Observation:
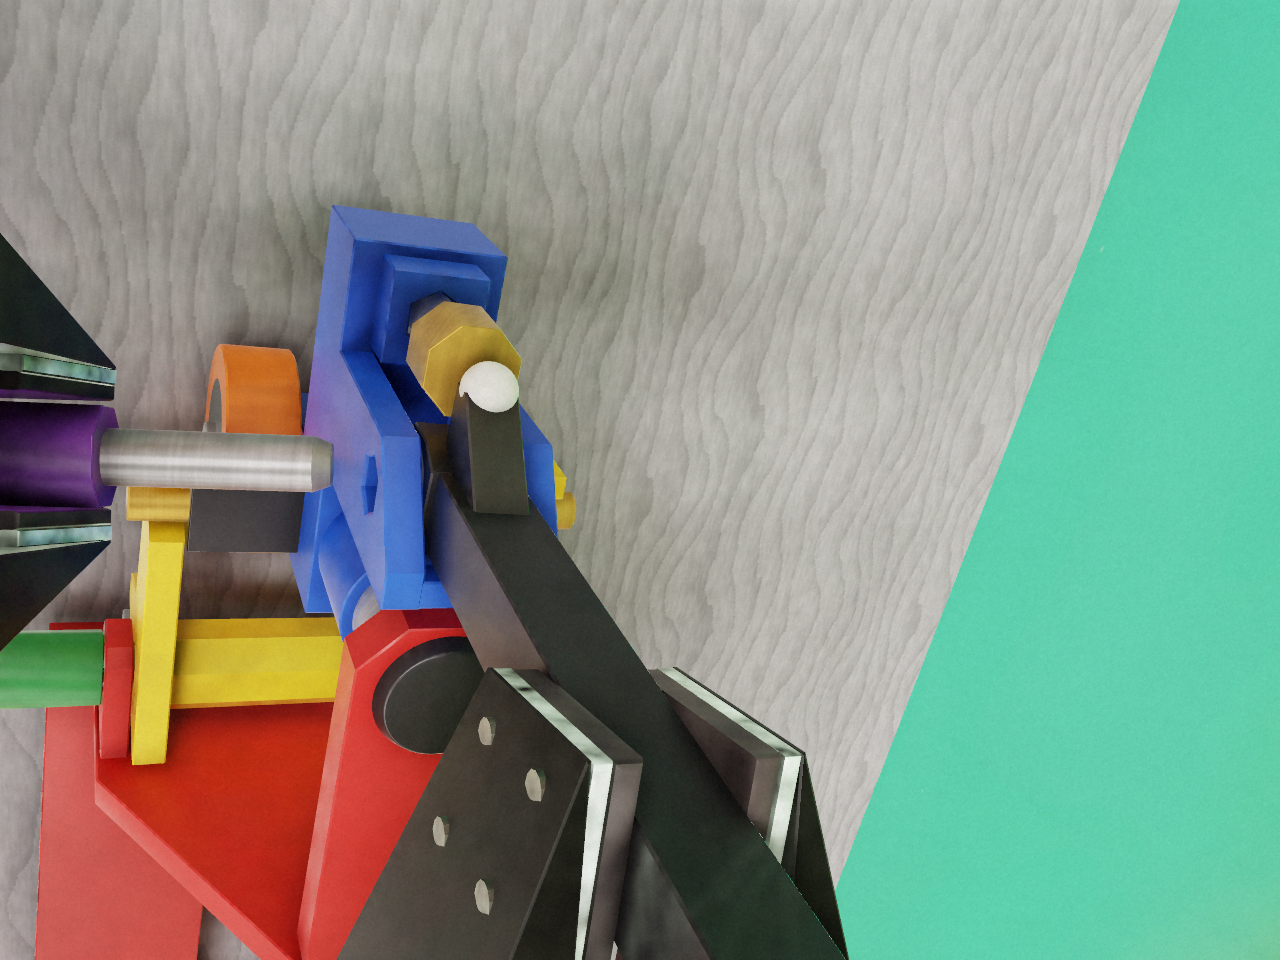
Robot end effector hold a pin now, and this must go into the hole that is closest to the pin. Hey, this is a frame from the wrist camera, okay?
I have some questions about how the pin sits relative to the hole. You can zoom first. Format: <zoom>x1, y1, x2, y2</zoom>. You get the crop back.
<zoom>90, 250, 490, 650</zoom>
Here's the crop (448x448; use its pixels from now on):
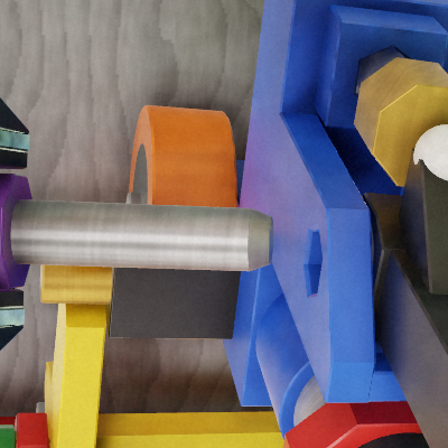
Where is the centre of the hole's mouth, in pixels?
(313, 261)
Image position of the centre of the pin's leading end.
(271, 240)
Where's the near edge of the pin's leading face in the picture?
(269, 240)
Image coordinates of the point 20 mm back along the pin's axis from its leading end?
(106, 234)
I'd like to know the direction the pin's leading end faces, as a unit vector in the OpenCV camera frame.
[0.99, 0.03, 0.17]
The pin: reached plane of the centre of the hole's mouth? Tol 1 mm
No
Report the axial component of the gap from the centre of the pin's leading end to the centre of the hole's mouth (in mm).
6.0
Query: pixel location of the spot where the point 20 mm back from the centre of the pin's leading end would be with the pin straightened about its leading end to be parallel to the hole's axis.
(103, 232)
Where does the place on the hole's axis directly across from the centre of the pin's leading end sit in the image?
(266, 259)
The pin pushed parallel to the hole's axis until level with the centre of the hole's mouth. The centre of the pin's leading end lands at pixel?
(318, 242)
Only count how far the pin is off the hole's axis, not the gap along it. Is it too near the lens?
Yes
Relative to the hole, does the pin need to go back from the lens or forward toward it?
Back from the lens, 2.5 mm.
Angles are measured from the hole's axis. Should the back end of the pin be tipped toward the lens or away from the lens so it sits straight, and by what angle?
Toward the lens, 16°
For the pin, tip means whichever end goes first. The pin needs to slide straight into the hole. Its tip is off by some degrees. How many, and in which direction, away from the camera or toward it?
16 degrees, toward the camera.
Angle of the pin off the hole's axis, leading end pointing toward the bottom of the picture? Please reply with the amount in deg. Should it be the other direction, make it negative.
-1
